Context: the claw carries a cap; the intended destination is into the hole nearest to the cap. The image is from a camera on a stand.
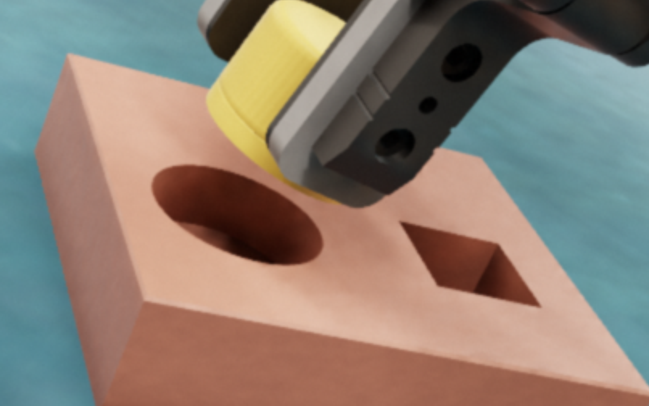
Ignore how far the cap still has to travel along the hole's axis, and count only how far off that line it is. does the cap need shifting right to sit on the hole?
no

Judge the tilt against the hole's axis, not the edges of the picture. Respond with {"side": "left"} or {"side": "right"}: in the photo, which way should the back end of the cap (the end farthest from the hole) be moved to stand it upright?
{"side": "left"}

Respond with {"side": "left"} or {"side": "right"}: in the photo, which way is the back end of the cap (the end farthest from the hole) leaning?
{"side": "right"}

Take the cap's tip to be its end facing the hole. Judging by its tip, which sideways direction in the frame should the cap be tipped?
Right

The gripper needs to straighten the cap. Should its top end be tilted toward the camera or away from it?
toward

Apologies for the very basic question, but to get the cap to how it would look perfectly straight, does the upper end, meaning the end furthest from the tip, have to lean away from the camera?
No

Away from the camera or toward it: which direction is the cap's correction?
Toward the camera.

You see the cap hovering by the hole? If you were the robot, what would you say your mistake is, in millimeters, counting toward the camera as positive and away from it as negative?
-1 mm

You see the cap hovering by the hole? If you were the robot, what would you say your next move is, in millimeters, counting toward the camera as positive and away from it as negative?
+1 mm
